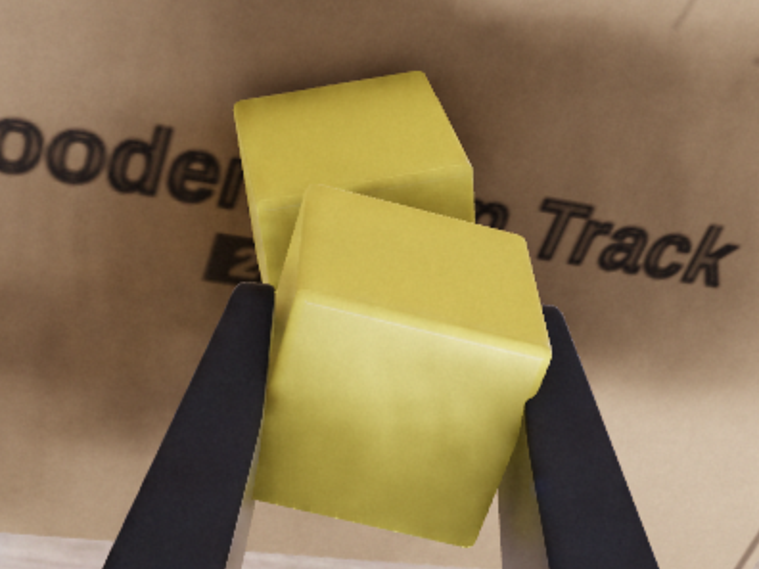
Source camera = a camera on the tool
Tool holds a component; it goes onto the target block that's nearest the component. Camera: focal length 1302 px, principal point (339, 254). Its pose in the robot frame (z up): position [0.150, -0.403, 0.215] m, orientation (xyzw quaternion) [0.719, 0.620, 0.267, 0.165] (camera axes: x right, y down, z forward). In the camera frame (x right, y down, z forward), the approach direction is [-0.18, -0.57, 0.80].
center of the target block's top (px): (375, 274)
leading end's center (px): (386, 301)
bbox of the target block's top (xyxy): [255, 165, 481, 374]
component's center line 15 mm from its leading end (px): (388, 372)
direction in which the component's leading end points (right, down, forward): [0.02, -0.46, 0.89]
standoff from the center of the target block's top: 6.3 mm
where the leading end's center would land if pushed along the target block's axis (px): (376, 270)

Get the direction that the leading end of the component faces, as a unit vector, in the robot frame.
[0.15, 0.18, -0.97]

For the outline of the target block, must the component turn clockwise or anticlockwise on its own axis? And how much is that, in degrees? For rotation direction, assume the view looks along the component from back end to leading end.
21° anticlockwise

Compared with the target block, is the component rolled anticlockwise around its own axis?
no

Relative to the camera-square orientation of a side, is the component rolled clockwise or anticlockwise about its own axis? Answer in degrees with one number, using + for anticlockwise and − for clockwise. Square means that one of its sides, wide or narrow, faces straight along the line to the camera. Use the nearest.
-18

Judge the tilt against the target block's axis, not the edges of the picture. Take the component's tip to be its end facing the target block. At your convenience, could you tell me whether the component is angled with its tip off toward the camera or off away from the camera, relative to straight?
Away

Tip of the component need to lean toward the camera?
Yes

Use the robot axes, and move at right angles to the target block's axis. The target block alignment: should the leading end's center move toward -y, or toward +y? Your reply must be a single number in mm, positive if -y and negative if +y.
0.2

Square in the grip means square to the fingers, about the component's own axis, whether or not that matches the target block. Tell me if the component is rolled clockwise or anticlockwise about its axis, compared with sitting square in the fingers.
clockwise

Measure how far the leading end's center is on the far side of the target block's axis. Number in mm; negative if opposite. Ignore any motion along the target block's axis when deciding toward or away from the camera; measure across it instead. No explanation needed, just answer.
-0.4

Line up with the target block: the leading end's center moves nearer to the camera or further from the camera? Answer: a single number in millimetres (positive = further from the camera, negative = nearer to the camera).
0.4

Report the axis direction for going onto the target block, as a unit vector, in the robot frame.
[0.00, 0.00, -1.00]

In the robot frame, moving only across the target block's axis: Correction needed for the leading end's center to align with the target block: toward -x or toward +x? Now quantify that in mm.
0.5 mm +x
